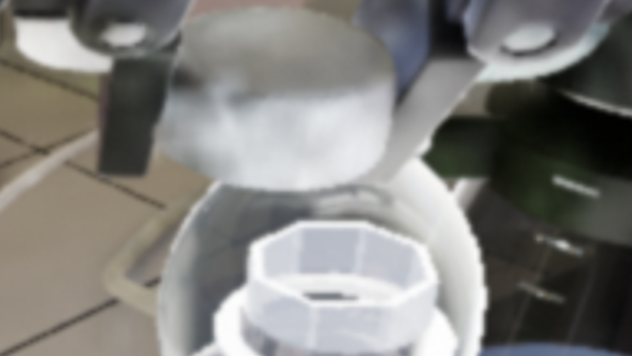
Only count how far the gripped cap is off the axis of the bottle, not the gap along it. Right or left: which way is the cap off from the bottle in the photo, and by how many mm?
Left, 11.5 mm
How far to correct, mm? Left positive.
-11.5 mm
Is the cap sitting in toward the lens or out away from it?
out
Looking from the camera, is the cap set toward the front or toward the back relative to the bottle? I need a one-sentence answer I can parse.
It is set toward the back.
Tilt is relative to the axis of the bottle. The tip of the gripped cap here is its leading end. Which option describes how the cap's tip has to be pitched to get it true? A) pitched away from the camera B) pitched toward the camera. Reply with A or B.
B
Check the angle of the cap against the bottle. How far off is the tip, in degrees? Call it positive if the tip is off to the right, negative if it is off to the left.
-5.5°
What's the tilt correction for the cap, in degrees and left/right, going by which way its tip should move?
5.5° right
